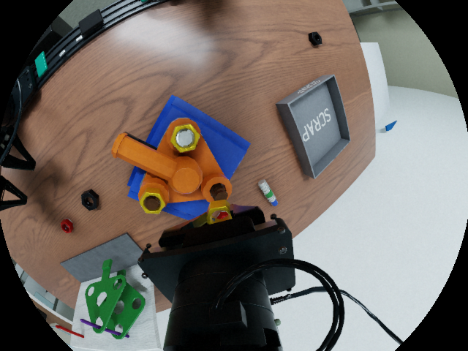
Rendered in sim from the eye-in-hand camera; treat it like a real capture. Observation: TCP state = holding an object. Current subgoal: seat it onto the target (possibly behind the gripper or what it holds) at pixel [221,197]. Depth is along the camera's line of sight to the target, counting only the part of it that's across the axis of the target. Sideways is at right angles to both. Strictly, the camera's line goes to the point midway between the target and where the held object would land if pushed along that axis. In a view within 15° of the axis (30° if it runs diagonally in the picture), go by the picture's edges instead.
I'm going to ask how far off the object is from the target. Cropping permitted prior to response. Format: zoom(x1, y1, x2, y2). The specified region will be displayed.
zoom(170, 150, 270, 250)
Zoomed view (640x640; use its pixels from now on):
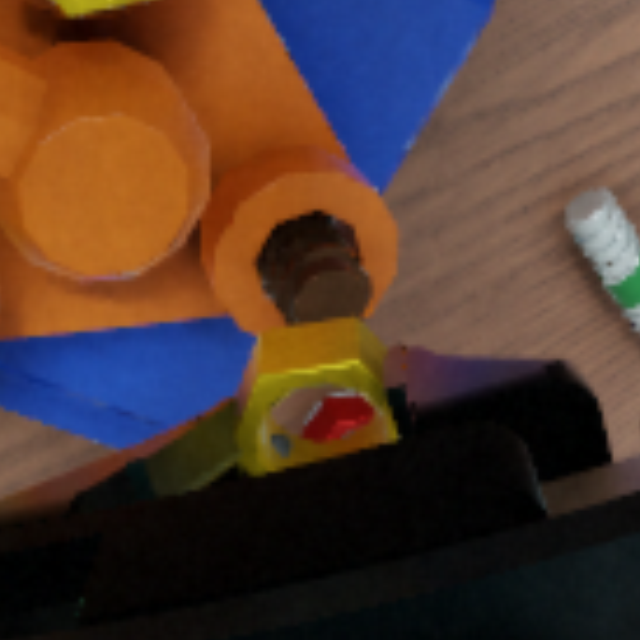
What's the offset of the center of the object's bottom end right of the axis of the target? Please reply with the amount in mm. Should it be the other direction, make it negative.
-10.2
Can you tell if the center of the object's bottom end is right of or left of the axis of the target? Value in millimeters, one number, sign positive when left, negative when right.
10.2
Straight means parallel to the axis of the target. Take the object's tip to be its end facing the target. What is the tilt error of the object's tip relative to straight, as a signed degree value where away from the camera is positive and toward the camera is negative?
+8.1°
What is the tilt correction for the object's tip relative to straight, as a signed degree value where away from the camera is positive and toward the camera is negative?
-8.1°
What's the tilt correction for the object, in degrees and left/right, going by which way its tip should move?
14.1° left
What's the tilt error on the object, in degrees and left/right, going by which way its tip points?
14.1° right
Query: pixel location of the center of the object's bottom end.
(323, 391)
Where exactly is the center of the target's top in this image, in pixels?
(331, 305)
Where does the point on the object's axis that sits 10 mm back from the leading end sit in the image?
(323, 421)
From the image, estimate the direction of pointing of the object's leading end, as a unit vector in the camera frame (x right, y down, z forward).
[-0.09, -0.34, 0.94]
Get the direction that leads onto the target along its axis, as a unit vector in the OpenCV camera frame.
[-0.36, -0.34, 0.87]
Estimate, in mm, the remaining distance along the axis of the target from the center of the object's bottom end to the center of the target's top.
26.5 mm
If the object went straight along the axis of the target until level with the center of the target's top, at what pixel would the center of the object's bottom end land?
(285, 324)
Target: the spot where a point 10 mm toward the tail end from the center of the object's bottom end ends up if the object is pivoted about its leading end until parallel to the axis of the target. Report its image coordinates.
(339, 421)
